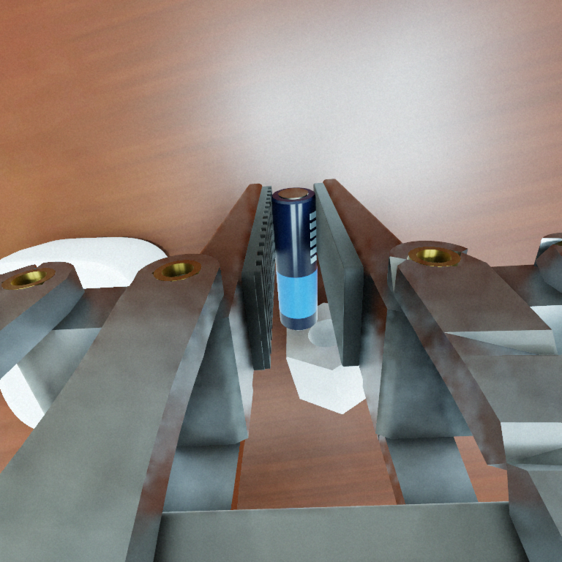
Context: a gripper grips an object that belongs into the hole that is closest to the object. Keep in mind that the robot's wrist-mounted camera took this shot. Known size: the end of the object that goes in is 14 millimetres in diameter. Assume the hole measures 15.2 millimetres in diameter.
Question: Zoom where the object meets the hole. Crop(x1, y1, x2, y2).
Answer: crop(170, 200, 410, 440)
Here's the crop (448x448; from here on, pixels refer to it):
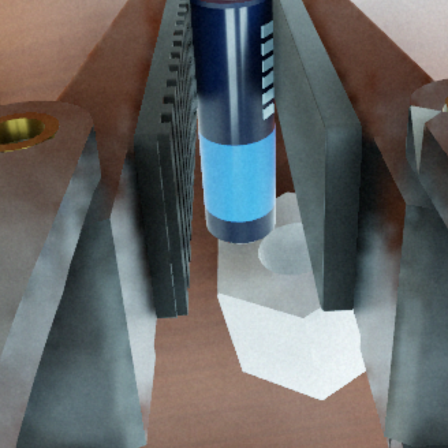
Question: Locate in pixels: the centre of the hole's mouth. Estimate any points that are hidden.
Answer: (294, 247)
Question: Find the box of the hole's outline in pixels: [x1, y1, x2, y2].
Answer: [258, 223, 331, 275]
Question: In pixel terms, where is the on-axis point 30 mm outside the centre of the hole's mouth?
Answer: (268, 130)
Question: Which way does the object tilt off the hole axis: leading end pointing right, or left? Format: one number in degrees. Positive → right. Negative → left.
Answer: -10
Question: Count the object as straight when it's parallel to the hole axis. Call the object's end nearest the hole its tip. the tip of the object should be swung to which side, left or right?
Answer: right
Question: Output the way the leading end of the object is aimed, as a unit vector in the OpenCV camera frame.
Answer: [0.06, 0.84, 0.54]
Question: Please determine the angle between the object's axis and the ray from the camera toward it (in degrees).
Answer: 50 degrees
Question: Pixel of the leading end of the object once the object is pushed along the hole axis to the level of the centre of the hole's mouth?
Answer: (248, 255)
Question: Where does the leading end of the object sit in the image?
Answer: (241, 228)
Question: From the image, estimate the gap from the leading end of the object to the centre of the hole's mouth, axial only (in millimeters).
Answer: 7.9 mm
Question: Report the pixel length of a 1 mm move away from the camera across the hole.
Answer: 3.4
